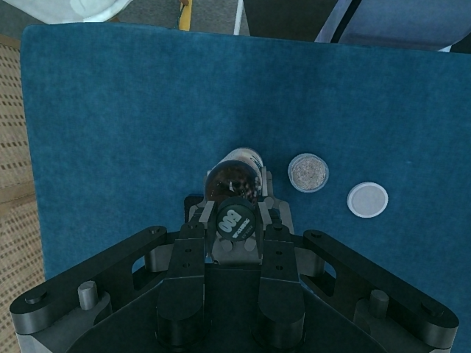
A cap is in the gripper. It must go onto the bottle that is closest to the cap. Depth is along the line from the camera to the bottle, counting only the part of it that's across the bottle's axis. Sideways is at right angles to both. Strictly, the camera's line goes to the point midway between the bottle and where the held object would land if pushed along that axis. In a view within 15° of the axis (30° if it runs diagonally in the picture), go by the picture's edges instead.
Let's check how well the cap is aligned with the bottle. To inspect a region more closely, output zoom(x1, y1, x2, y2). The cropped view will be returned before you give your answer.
zoom(190, 120, 320, 250)
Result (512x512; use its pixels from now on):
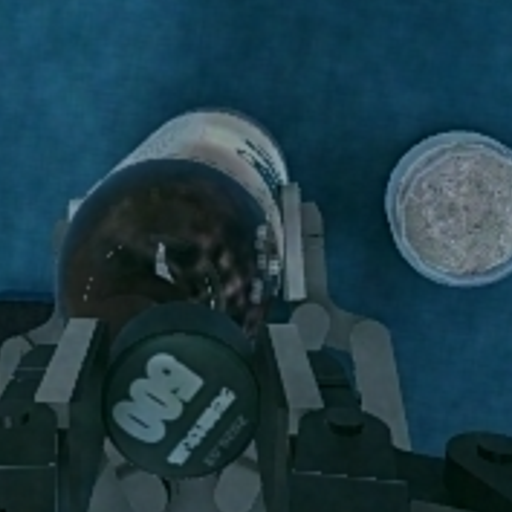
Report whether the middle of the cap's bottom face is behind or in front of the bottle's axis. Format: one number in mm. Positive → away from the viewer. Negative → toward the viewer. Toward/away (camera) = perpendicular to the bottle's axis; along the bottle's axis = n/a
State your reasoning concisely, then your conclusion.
Leading end at (182, 371), bottle at (131, 344)
Gap along the axis ≈ 32.7 mm
Pushed straight on, it lands at (202, 312)
Its miss has a component of 57.5 px toward the viewer
Scale that way ≈ 4.1 px/mm
Offset = 57.5 / 4.1 = 14.0 mm
Answer: -14.0
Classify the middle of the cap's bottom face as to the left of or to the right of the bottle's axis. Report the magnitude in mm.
11.8 mm right
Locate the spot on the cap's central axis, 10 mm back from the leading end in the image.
(181, 394)
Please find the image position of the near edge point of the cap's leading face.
(210, 306)
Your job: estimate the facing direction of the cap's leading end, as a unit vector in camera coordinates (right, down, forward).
[0.02, -0.25, 0.97]
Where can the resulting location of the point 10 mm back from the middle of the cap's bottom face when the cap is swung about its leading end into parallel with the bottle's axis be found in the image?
(174, 394)
